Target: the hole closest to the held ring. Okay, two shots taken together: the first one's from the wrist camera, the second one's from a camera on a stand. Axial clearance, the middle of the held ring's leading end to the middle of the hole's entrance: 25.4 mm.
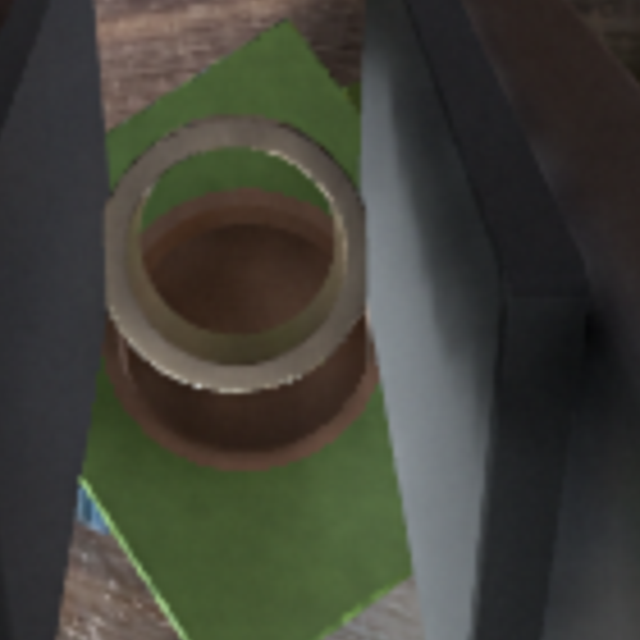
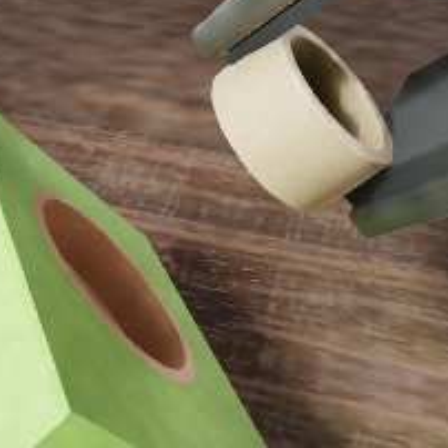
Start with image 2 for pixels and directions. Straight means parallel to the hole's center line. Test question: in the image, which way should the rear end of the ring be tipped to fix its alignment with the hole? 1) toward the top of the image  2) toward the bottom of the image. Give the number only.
1

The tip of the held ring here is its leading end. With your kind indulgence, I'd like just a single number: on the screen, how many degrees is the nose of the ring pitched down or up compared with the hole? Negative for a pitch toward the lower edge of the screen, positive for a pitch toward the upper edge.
+5°

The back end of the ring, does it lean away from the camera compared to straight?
No

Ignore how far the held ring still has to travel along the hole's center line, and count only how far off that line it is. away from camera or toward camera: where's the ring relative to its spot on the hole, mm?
away from camera, 2 mm

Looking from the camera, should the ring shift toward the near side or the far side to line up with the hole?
Near side
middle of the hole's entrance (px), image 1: (244, 325)
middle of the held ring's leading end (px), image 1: (237, 238)
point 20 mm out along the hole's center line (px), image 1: (237, 274)
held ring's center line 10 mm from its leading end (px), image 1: (235, 255)
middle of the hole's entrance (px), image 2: (114, 279)
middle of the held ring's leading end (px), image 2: (268, 140)
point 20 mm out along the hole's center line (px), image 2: (236, 170)
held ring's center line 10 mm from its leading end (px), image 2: (331, 94)
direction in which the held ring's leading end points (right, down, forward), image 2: [-0.68, 0.60, 0.43]
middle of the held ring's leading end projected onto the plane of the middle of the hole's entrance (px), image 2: (116, 276)
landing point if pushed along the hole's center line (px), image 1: (246, 310)
